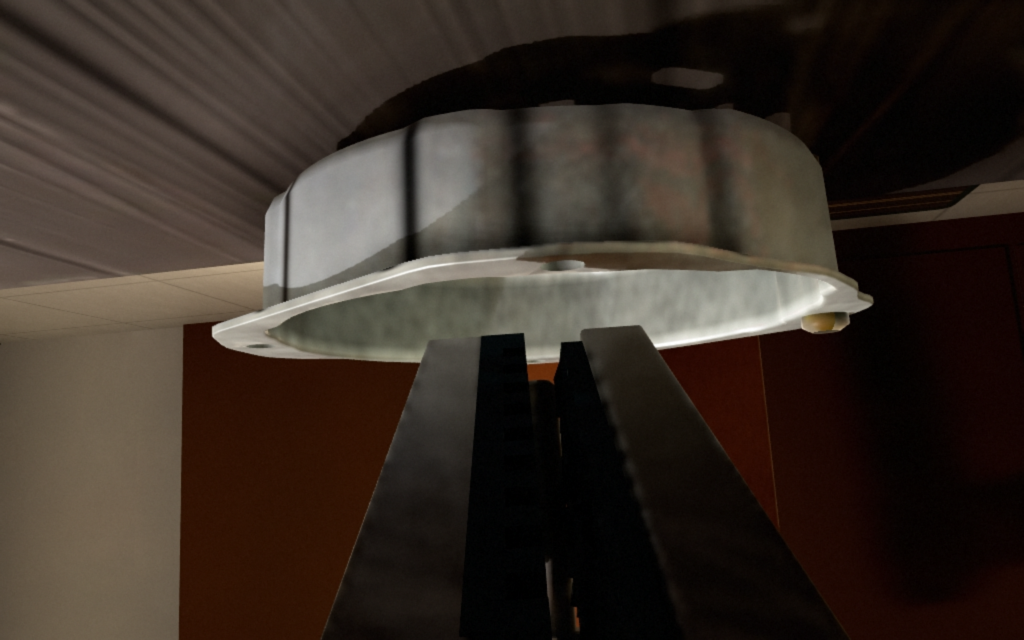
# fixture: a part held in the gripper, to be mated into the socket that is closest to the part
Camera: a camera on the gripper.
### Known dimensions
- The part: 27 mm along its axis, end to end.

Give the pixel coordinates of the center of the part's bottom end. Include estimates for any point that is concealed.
(536, 382)
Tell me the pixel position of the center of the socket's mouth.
(562, 265)
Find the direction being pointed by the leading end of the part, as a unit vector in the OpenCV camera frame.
[-0.07, -0.97, 0.25]
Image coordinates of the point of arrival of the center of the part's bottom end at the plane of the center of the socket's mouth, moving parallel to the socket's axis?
(530, 274)
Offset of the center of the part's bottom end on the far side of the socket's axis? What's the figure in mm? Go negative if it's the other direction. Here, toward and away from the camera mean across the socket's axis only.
3.4
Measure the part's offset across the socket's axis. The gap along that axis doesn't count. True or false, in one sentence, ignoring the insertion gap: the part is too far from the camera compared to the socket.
True, it is too far from the camera.
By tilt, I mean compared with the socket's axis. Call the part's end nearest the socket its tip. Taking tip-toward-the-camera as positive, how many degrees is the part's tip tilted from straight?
-5 degrees
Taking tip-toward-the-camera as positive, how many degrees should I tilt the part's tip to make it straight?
5 degrees
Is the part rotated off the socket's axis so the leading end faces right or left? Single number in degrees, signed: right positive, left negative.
-1
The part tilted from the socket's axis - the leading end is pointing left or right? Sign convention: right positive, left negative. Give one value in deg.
-1
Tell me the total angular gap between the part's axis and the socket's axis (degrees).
5 degrees
